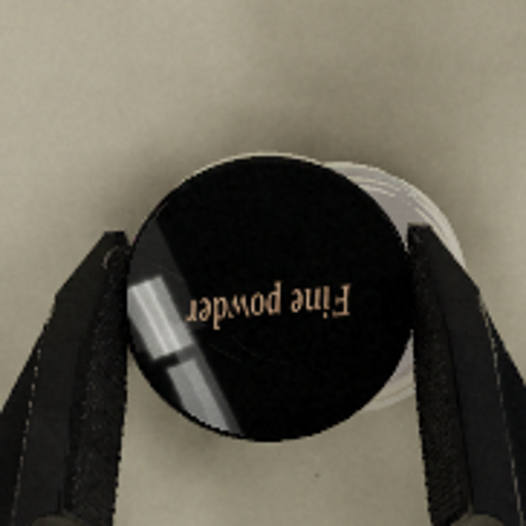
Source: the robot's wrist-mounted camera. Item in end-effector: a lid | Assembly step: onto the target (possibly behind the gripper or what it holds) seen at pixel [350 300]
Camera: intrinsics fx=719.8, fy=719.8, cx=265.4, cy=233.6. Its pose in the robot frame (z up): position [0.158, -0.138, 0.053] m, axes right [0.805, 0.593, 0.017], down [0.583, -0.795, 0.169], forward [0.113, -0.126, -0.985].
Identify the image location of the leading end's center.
(267, 289)
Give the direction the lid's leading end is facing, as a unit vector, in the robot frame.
[0.01, 0.00, -1.00]
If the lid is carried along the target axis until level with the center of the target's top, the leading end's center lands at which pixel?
(266, 282)
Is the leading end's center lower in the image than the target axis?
no
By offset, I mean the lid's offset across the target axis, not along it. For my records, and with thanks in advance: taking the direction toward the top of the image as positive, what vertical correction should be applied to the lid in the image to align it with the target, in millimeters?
-3.8 mm
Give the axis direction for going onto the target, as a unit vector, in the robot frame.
[0.00, 0.00, -1.00]
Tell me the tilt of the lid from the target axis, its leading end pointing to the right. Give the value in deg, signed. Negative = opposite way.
0.2
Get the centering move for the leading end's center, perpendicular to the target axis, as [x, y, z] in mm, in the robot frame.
[15.7, 6.9, 0.0]
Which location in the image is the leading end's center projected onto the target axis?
(354, 307)
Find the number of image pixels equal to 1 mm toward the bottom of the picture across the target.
4.8
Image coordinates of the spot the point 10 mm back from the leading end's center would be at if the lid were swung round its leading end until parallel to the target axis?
(268, 302)
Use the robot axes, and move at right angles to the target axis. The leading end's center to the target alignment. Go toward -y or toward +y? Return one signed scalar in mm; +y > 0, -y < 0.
6.9
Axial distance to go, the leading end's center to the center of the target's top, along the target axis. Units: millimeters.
5.8 mm
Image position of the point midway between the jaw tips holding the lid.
(266, 234)
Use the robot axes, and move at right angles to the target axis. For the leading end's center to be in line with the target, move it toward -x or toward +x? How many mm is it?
+x, 15.7 mm
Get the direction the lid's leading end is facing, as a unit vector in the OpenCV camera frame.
[-0.01, -0.16, 0.99]
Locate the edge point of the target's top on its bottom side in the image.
(347, 414)
